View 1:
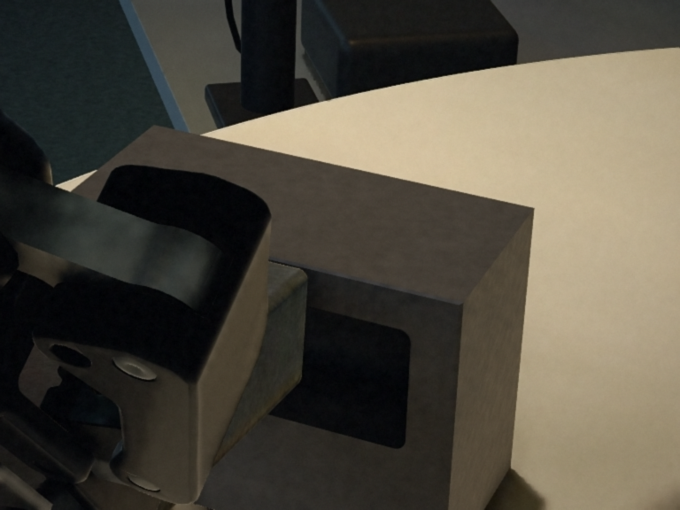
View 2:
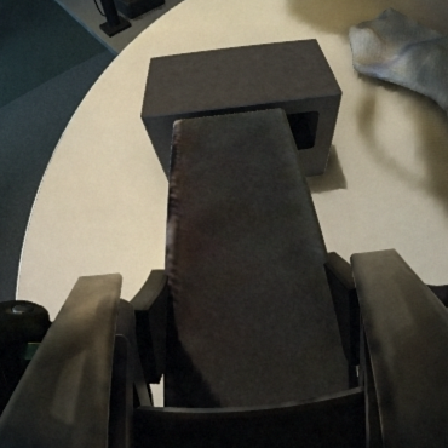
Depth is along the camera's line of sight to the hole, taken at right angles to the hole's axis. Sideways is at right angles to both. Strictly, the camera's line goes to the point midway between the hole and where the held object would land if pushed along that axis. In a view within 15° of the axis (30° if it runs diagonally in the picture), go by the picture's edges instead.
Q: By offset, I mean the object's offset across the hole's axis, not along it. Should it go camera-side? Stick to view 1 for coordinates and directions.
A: No.

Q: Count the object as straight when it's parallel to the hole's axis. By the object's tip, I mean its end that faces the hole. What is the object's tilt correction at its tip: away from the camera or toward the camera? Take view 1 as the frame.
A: The tip needs 5° toward the camera.

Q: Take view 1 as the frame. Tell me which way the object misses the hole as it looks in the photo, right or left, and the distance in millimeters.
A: Left, 24.3 millimeters
